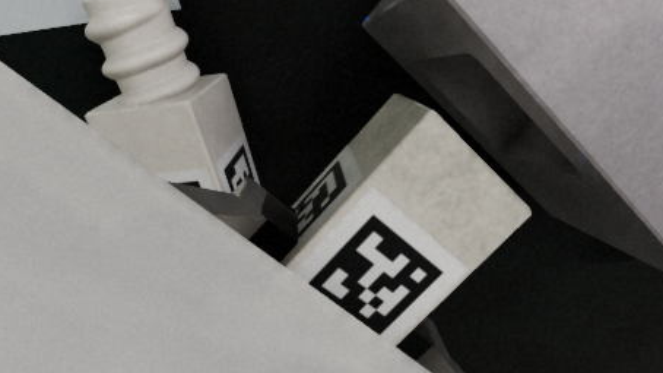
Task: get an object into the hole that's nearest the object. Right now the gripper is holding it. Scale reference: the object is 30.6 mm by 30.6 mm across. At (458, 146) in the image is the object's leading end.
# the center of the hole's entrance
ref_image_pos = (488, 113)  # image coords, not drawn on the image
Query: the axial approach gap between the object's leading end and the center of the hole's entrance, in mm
9.1 mm

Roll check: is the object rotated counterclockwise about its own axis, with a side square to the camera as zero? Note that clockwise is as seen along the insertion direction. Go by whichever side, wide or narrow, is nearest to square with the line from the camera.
no

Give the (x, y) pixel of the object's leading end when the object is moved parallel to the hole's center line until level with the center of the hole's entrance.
(487, 113)

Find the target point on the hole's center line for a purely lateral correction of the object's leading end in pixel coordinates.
(459, 146)

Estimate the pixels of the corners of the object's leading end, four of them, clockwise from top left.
(395, 90), (432, 108), (535, 213), (475, 170)

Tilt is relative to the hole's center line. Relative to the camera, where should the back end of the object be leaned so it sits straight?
Toward the camera

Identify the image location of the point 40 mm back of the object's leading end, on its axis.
(335, 274)

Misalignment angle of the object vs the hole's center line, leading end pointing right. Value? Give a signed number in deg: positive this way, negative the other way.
+3

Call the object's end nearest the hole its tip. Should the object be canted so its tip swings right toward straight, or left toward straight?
Left

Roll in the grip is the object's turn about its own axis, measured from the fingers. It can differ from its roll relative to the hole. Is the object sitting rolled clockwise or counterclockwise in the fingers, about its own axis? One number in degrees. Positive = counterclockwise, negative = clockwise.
-1

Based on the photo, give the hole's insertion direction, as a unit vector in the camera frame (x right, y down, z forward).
[0.65, -0.75, -0.09]

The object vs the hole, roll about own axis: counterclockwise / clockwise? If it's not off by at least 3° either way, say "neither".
neither

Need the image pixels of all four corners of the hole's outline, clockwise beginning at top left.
(410, 61), (471, 52), (587, 180), (499, 151)
